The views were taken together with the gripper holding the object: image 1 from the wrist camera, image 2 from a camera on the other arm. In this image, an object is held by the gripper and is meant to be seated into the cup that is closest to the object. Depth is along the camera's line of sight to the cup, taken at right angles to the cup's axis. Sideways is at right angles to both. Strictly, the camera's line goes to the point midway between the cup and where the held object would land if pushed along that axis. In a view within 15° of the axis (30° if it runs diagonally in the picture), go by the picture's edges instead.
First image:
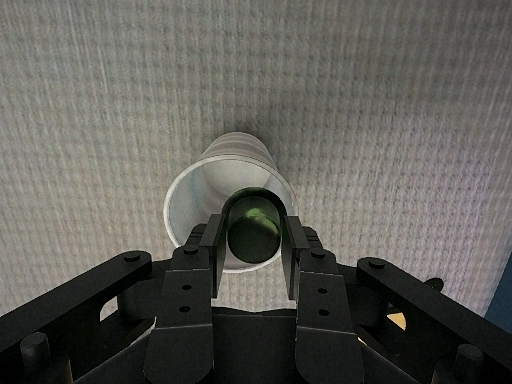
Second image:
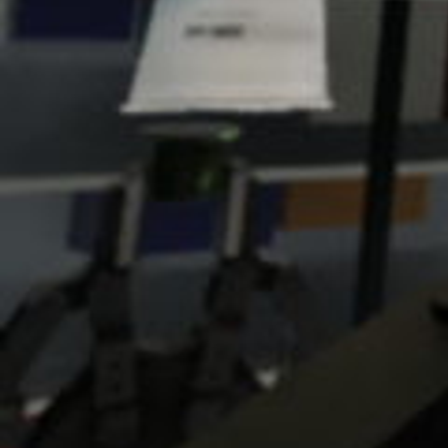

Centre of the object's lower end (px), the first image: (254, 218)
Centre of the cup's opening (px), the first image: (231, 219)
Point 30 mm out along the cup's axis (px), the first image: (227, 251)
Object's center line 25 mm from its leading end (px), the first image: (254, 237)
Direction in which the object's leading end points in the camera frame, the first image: [-0.01, -0.26, 0.96]
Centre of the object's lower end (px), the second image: (190, 129)
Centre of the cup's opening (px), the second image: (230, 108)
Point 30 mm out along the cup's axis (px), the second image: (222, 181)
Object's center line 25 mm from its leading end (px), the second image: (182, 189)
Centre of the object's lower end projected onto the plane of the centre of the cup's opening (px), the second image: (193, 108)
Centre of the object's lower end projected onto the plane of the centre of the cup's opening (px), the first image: (253, 211)

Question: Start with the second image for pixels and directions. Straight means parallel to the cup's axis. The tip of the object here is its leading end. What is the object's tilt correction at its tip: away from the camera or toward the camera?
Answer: The tip needs 10° away from the camera.

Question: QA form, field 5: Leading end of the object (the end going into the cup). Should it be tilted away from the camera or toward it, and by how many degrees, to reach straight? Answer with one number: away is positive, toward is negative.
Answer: 10°

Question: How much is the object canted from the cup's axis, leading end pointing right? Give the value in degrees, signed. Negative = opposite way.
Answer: 1
